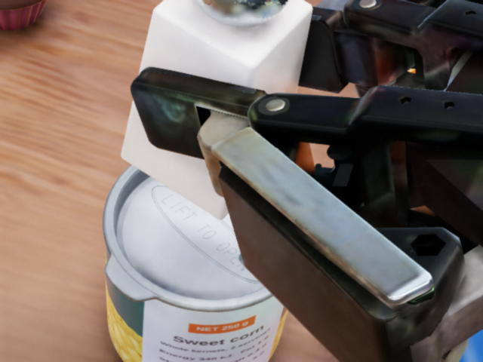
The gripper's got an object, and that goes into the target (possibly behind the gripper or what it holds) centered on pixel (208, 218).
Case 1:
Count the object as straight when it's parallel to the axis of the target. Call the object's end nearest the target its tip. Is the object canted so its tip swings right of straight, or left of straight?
Left

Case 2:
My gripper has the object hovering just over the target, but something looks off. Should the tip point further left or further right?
Further right.

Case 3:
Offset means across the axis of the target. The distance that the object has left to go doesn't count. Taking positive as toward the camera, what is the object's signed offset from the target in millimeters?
+2.2 mm

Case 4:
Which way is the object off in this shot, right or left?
It's off to the left.

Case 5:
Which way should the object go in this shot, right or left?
It should go right.

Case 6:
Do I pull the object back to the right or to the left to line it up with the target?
right
